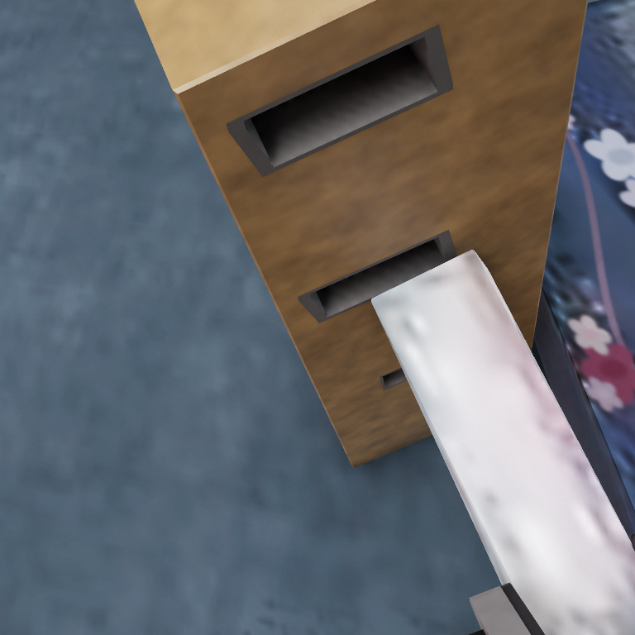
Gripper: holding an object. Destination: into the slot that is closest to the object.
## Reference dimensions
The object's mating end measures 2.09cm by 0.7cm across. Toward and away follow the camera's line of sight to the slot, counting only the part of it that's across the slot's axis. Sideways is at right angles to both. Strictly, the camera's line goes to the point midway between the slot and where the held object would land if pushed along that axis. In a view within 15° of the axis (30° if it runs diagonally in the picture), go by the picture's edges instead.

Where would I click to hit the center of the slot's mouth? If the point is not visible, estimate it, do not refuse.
(380, 278)
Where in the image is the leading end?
(424, 278)
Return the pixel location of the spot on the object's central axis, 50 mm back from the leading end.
(554, 544)
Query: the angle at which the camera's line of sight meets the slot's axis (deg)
63°
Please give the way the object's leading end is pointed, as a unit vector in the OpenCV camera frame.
[-0.35, -0.89, 0.31]
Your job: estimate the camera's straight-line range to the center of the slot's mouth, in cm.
15.5 cm
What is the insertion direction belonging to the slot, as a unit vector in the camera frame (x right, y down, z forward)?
[-0.32, -0.83, 0.45]
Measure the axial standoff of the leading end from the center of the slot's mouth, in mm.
1.2 mm
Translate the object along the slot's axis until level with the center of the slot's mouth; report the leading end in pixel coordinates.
(421, 272)
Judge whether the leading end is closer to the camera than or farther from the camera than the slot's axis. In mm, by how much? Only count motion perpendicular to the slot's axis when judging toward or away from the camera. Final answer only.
farther, 5.4 mm
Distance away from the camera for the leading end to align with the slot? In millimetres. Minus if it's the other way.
-5.4
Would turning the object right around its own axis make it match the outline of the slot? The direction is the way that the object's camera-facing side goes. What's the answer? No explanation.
yes
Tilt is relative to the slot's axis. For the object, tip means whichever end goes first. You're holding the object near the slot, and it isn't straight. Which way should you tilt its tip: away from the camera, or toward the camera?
away
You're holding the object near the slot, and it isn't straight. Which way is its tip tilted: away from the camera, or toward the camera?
toward
